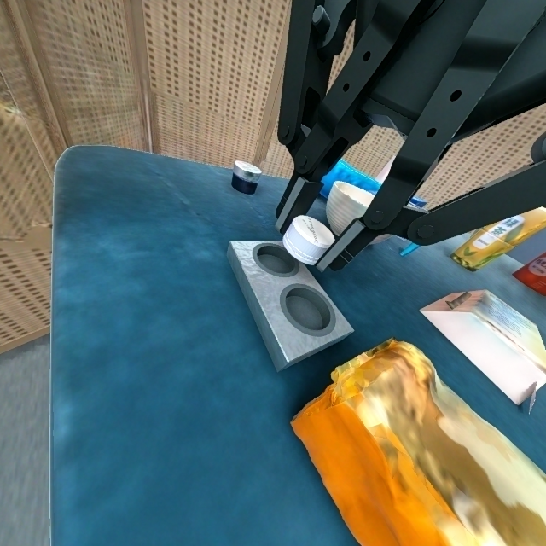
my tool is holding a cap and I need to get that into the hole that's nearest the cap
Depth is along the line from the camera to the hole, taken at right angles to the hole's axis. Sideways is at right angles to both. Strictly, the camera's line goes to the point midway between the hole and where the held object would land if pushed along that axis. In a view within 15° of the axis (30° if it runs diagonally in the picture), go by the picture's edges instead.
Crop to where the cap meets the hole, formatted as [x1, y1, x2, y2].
[220, 190, 330, 300]
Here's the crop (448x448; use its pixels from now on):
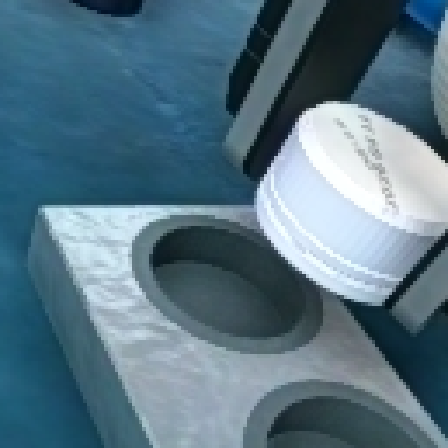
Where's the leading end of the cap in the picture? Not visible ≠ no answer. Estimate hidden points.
(337, 236)
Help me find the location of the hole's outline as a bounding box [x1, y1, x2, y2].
[150, 226, 305, 338]
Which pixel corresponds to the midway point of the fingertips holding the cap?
(359, 202)
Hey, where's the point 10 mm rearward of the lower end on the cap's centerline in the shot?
(368, 193)
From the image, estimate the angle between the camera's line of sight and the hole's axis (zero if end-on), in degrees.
54
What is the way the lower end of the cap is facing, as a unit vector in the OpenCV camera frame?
[-0.41, 0.63, 0.66]
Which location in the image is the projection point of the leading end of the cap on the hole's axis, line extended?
(272, 188)
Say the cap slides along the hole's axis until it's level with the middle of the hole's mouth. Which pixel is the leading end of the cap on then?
(286, 323)
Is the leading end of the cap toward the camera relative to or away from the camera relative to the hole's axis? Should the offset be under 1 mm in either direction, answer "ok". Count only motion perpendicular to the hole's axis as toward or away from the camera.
Toward
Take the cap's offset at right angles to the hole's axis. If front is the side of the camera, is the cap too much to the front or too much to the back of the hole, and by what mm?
Too much to the front, 4.6 mm.
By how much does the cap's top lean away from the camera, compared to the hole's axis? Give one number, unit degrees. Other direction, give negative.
-1
